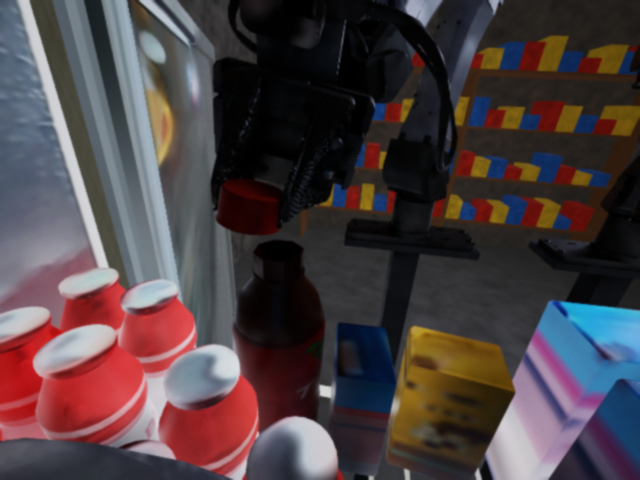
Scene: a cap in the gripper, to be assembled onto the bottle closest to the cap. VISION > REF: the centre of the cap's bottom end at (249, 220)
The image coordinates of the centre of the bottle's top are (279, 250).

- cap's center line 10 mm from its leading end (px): (252, 200)
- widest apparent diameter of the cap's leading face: 67 px
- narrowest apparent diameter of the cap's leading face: 26 px
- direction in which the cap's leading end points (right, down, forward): [-0.24, 0.88, 0.41]
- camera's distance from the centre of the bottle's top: 14.2 cm
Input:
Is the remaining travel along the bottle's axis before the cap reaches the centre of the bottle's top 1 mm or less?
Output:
no
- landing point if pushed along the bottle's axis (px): (250, 245)
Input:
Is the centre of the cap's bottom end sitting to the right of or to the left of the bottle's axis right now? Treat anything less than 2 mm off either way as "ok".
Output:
left
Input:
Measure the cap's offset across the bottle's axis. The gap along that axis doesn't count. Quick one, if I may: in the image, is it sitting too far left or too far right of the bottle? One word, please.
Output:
left
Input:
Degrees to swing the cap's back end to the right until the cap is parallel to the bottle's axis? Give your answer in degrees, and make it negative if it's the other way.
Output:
-10
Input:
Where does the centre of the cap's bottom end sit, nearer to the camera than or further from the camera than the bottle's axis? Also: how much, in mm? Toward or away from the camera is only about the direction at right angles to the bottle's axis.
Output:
6 mm further
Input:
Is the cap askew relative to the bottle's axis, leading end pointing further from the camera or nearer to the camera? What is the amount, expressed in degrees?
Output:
2 deg further
